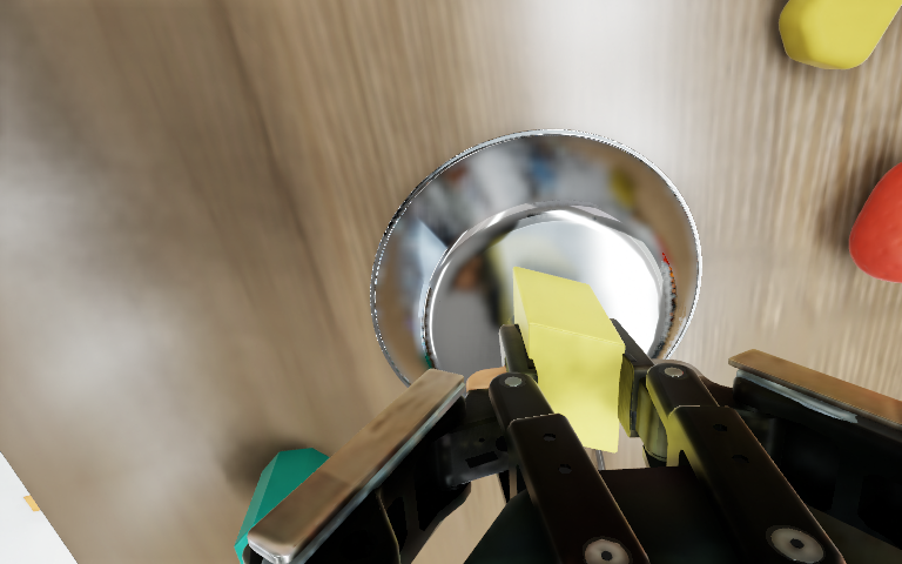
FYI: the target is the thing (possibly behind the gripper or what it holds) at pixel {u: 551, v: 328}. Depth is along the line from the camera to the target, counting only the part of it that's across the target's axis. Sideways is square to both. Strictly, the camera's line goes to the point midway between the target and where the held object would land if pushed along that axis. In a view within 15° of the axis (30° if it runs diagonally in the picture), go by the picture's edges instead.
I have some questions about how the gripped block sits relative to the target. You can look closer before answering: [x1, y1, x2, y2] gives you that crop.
[330, 104, 790, 564]
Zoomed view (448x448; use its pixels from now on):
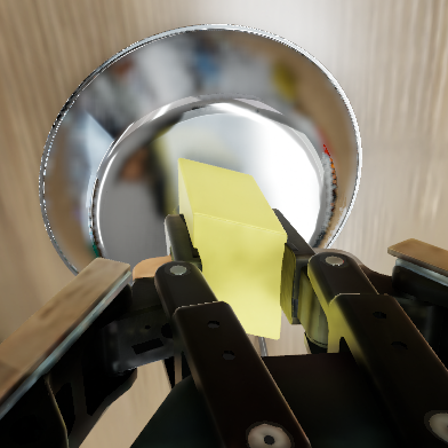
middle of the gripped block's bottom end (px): (215, 214)
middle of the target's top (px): (215, 217)
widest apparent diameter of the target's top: 242 px
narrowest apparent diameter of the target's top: 205 px
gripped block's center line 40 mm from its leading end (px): (239, 280)
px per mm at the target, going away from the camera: 2.2
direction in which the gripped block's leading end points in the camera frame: [0.01, -0.42, 0.91]
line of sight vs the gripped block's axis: 31°
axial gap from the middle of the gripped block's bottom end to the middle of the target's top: 4 mm
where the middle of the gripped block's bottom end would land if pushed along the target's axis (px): (212, 209)
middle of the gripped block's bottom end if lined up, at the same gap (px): (217, 222)
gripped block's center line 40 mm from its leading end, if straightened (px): (248, 279)
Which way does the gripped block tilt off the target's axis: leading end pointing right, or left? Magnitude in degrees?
right, 4°
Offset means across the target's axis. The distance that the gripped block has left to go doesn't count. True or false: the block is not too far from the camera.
True
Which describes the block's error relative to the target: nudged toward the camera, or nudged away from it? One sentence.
It's nudged toward the camera.
